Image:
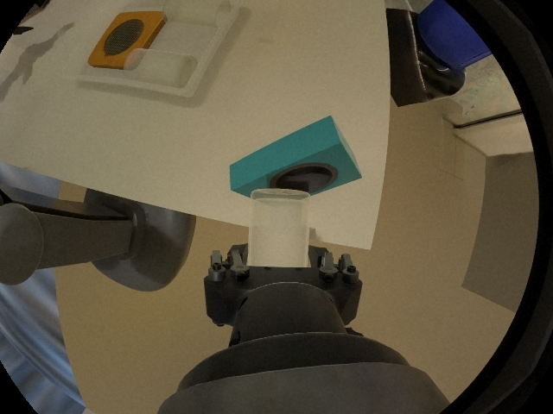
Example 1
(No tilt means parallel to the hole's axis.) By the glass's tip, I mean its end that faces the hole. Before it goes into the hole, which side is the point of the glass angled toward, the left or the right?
It's angled toward the right.
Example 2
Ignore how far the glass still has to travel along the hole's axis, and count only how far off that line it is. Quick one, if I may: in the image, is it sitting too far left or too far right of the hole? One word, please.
left
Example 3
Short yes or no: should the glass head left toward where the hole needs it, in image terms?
No
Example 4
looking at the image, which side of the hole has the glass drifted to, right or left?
left
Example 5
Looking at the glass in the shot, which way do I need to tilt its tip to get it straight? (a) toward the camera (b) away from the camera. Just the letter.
b
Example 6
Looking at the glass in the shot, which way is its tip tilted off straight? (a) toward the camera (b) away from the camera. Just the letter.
a
